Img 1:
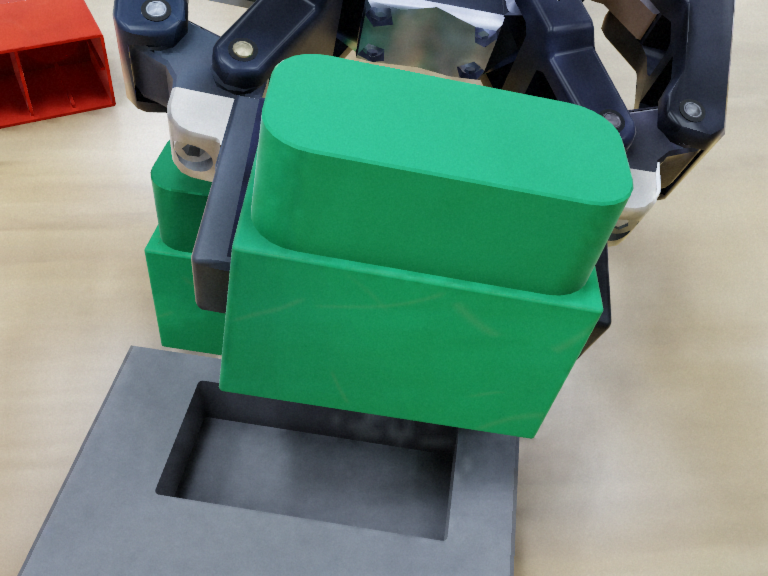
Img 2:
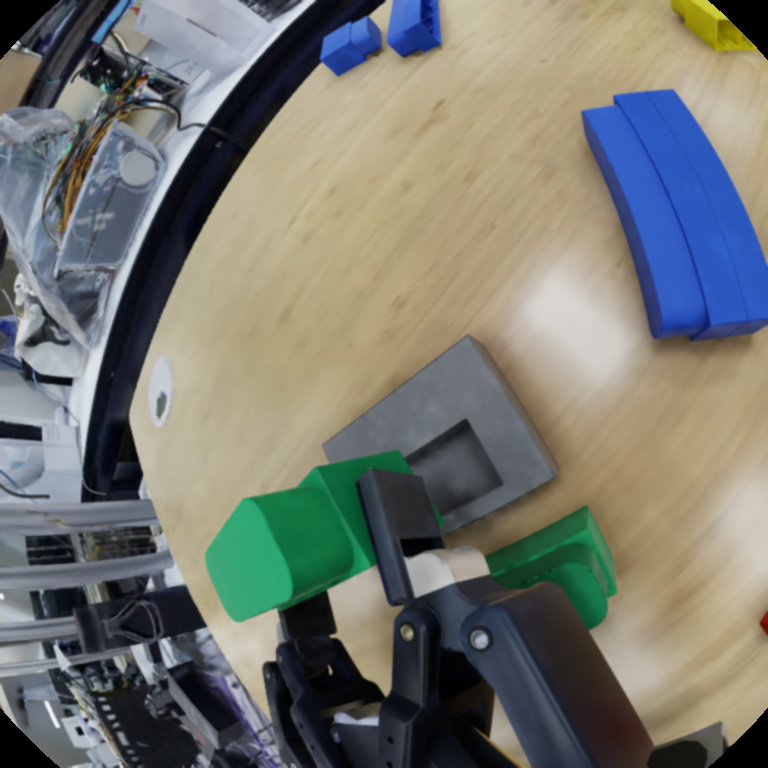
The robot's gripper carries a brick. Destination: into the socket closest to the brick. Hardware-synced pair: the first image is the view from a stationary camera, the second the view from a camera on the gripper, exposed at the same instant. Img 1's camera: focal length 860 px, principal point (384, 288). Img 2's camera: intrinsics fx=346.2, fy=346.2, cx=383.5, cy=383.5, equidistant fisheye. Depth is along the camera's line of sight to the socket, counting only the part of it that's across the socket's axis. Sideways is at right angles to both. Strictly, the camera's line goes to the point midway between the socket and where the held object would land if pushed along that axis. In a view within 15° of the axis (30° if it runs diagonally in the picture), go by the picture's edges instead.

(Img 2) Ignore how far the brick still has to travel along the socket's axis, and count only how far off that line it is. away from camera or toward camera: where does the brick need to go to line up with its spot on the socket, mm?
toward camera, 13.1 mm

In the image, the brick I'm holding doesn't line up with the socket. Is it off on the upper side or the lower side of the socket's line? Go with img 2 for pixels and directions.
lower

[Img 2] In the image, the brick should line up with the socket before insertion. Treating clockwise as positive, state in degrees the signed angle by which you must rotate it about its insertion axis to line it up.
+6°

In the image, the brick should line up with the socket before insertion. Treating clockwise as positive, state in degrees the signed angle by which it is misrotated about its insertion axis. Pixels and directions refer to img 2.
-6°

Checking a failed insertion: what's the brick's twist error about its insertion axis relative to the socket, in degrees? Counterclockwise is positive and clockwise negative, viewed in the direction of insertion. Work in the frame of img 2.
6°

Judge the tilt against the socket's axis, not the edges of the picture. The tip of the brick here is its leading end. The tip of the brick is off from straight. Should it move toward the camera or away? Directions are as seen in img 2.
away

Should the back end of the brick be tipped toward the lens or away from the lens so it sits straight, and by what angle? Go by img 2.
Toward the lens, 8°
